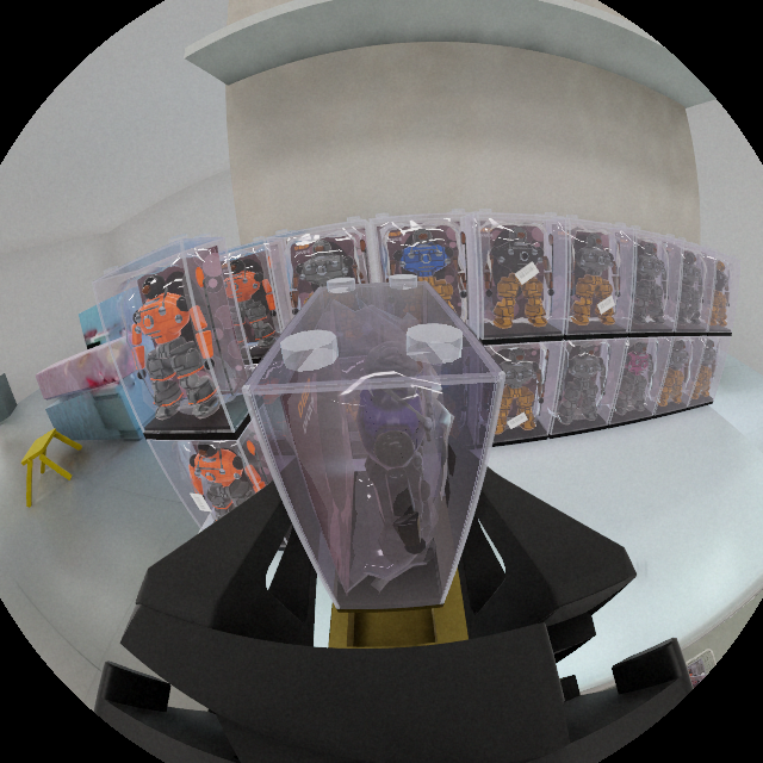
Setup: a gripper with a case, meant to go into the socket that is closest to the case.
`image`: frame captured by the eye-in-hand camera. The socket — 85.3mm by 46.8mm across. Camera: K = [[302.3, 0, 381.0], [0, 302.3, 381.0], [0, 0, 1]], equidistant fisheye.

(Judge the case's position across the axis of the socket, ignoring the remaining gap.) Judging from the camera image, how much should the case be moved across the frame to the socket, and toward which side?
3.1 mm toward the left

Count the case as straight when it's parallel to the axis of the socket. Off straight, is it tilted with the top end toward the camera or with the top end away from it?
Top toward

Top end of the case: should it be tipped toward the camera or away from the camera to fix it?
away

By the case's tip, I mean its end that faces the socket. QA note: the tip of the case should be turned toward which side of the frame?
Right

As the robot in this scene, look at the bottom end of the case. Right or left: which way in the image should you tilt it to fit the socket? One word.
right

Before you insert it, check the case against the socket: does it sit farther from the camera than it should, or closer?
Farther

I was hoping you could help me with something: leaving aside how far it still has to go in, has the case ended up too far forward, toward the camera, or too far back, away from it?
back
